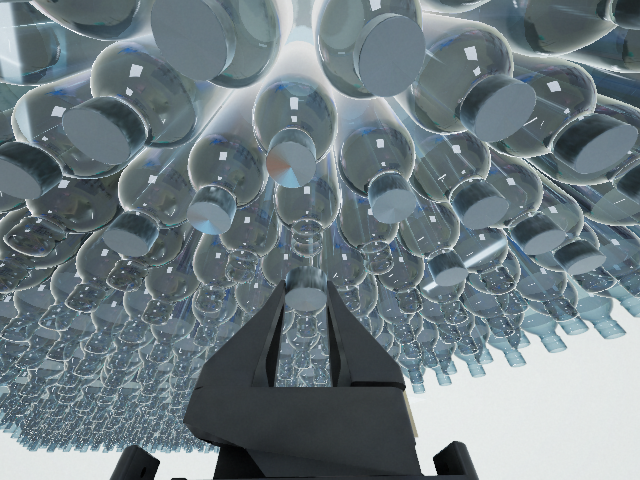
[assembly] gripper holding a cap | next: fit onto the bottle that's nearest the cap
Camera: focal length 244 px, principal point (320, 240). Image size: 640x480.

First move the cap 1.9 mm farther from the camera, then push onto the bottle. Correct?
Not yet. That move goes the wrong way. Shift the cap 1.9 mm closer to the camera. Then guide it straight on.
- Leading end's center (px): (306, 278)
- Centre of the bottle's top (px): (307, 247)
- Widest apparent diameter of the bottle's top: 32 px
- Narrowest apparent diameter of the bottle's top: 22 px
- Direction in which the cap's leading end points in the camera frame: [-0.02, -0.71, 0.71]
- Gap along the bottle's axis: 28.0 mm
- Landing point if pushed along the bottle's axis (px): (306, 248)
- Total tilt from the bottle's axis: 1.1°
